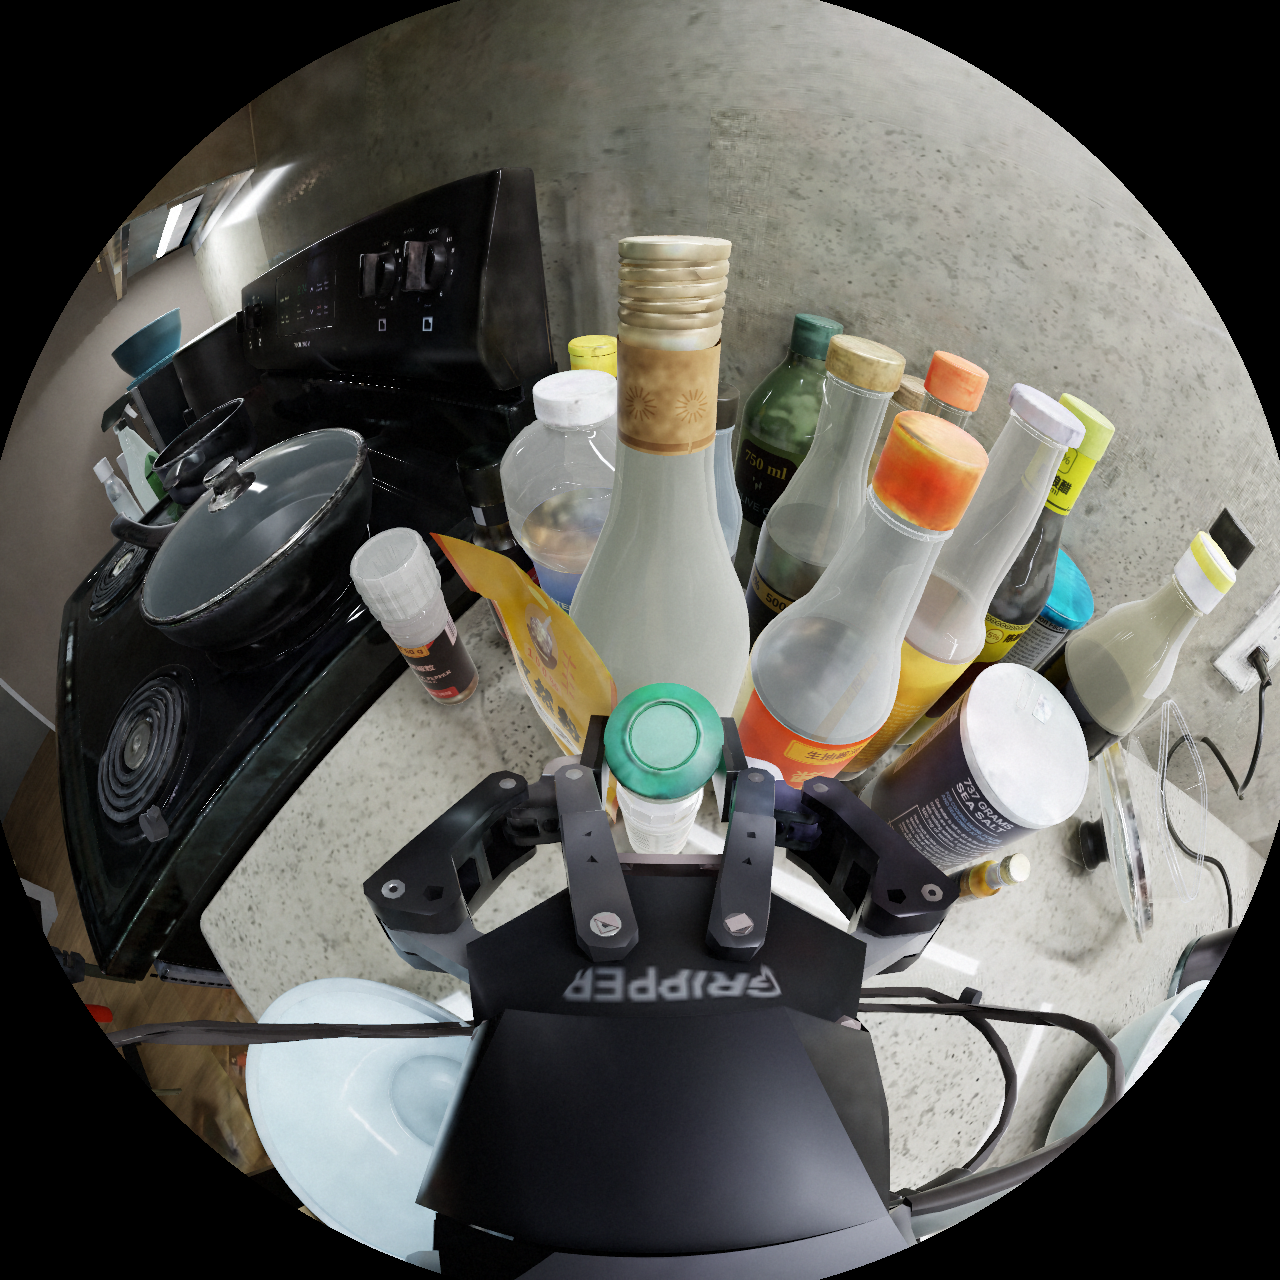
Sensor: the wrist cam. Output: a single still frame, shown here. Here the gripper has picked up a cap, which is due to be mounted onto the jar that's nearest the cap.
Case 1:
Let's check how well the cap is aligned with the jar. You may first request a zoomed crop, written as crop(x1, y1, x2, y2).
crop(540, 650, 750, 860)
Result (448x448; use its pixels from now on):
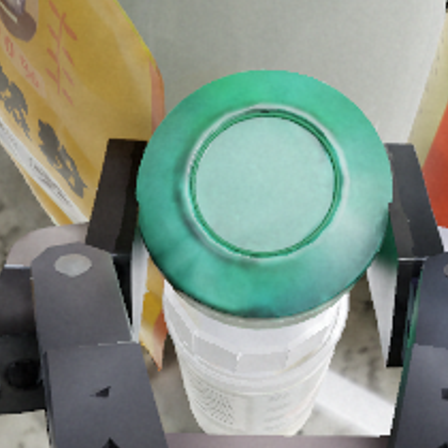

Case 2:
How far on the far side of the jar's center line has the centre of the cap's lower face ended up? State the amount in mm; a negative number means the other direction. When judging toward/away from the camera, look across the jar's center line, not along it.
1.8

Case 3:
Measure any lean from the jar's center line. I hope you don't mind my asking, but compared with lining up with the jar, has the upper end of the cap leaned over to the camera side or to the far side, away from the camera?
Camera side

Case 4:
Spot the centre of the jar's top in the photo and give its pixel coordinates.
(256, 266)

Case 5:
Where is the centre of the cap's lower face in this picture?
(264, 214)

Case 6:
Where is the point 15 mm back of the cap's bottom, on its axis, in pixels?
(269, 189)

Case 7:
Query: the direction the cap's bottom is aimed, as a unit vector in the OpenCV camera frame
[0.00, 0.49, 0.87]

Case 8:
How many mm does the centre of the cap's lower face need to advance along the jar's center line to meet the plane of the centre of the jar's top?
21.7 mm

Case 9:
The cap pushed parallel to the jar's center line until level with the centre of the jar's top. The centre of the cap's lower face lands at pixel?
(259, 257)

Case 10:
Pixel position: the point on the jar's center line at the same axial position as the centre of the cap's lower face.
(260, 223)

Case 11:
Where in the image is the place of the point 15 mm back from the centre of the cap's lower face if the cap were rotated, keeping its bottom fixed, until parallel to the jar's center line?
(268, 178)
